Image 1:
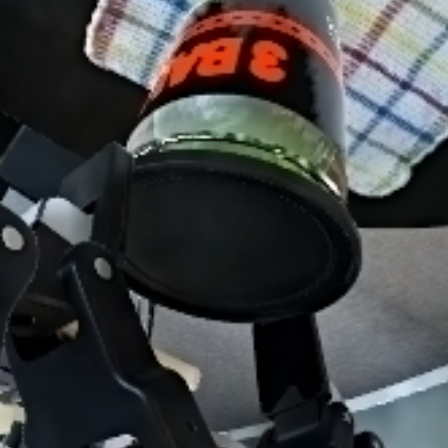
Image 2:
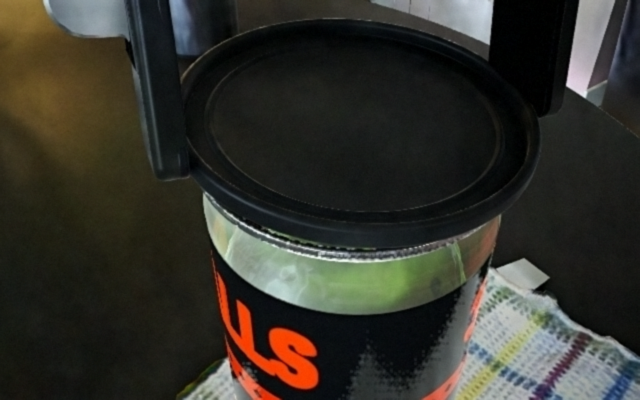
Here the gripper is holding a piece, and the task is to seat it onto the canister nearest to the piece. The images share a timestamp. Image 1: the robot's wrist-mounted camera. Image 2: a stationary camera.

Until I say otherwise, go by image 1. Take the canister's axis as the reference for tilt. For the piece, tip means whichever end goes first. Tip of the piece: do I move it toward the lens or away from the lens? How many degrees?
Away from the lens, 3°

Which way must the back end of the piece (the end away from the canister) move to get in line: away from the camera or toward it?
Toward it
